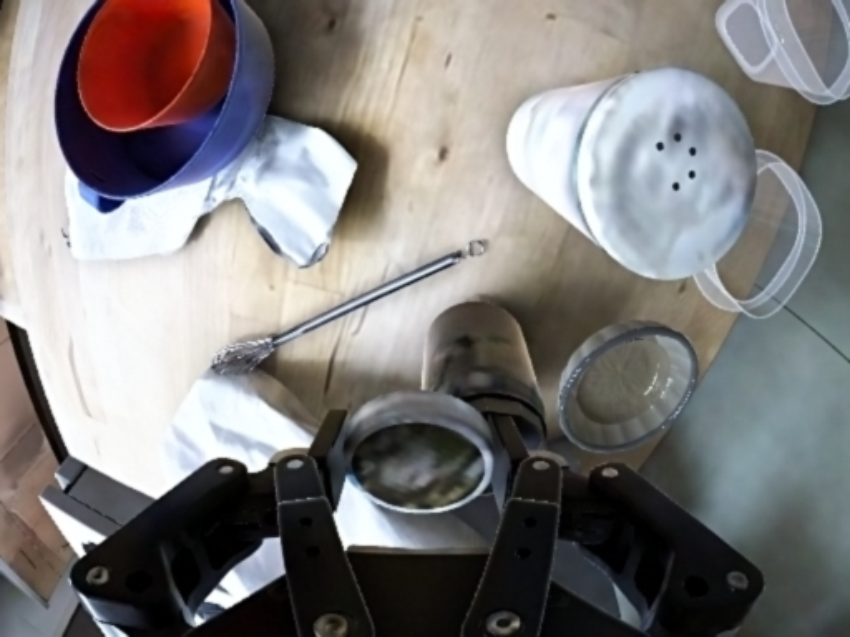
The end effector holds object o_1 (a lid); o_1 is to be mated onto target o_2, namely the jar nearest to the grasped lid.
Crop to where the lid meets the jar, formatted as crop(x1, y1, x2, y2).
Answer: crop(270, 217, 690, 637)
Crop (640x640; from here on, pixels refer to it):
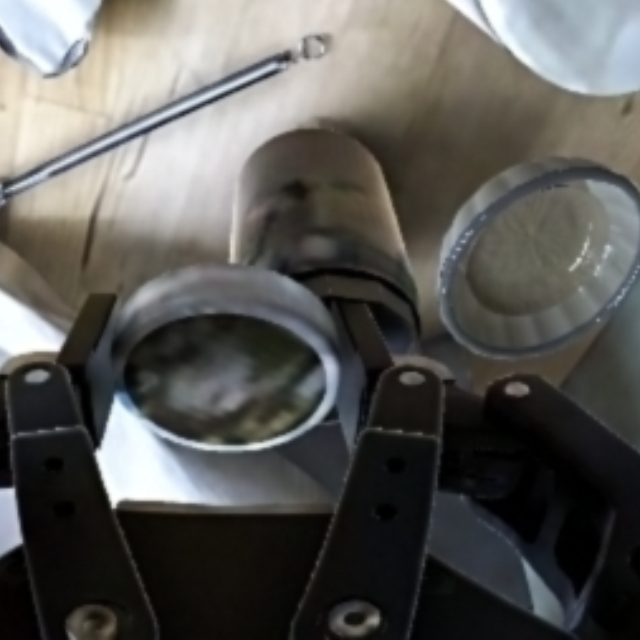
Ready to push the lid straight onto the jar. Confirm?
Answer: No. Shift the lid 25.5 mm right and 10.7 mm away from the camera. Then push it straight on.
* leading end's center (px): x=225, y=350
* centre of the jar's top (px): x=329, y=367
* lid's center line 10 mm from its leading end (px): x=224, y=381
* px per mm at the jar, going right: 3.9
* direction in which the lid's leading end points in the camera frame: [0.02, -0.47, 0.88]
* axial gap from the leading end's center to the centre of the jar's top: 3.4 mm
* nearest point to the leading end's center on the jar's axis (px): x=330, y=377
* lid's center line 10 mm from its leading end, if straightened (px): x=223, y=380
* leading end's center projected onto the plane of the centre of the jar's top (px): x=226, y=340
